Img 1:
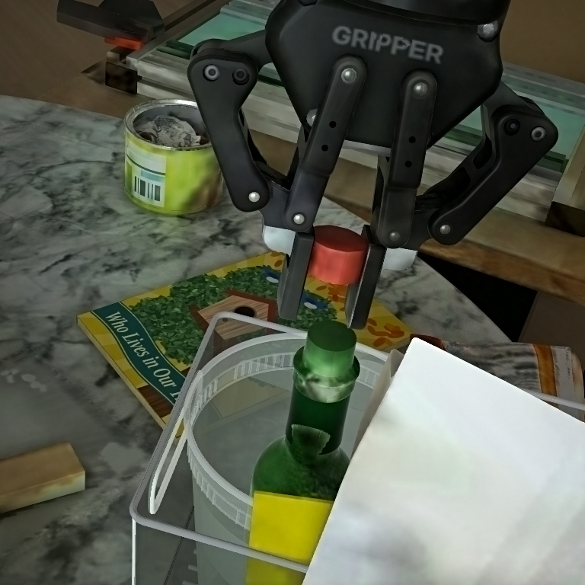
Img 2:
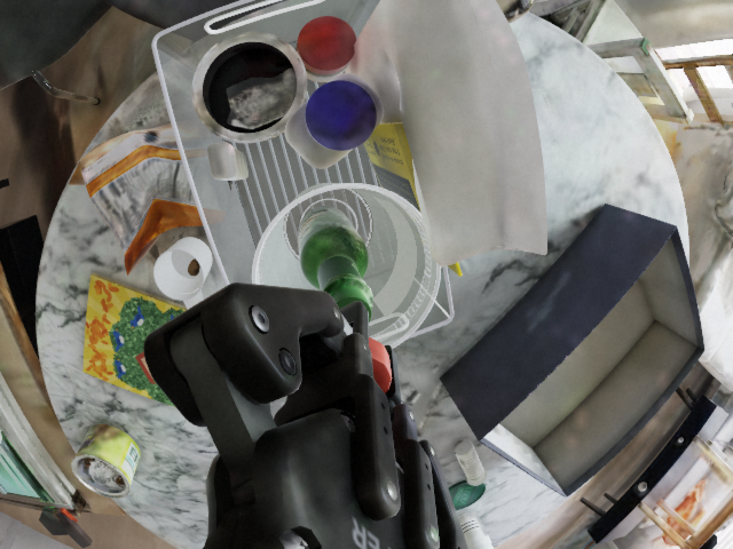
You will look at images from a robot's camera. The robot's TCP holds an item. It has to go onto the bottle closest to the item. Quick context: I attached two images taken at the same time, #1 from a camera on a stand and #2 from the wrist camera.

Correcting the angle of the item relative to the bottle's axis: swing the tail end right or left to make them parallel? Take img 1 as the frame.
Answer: Left
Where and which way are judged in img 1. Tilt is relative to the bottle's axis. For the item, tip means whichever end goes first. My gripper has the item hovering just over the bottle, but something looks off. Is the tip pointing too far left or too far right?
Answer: Too far left.
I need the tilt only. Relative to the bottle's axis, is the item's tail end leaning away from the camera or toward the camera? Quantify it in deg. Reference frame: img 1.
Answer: 9° away
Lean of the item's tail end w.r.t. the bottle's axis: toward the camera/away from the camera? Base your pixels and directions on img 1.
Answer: Away
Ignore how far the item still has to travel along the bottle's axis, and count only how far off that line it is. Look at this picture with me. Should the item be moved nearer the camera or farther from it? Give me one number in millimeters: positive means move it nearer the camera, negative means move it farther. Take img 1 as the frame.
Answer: +2.3 mm
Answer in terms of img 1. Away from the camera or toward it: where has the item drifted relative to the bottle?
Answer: Away from it
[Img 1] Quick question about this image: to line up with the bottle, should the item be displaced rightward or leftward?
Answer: It should be displaced rightward.
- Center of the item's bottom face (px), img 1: (330, 270)
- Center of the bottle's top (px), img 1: (332, 335)
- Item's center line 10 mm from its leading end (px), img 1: (336, 248)
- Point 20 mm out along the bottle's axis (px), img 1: (339, 296)
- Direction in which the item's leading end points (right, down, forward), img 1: [-0.20, 0.87, 0.46]
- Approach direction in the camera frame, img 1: [-0.12, 0.79, 0.60]
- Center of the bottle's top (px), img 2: (351, 316)
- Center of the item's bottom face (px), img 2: (361, 359)
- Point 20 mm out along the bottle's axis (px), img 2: (357, 336)
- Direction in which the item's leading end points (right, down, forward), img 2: [-0.01, -0.35, 0.94]
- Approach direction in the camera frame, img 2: [-0.19, -0.35, 0.92]
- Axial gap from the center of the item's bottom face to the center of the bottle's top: 29.9 mm
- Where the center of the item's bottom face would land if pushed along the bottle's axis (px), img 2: (350, 326)
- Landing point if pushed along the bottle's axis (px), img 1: (320, 329)
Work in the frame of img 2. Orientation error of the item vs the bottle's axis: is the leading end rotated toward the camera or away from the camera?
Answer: Away
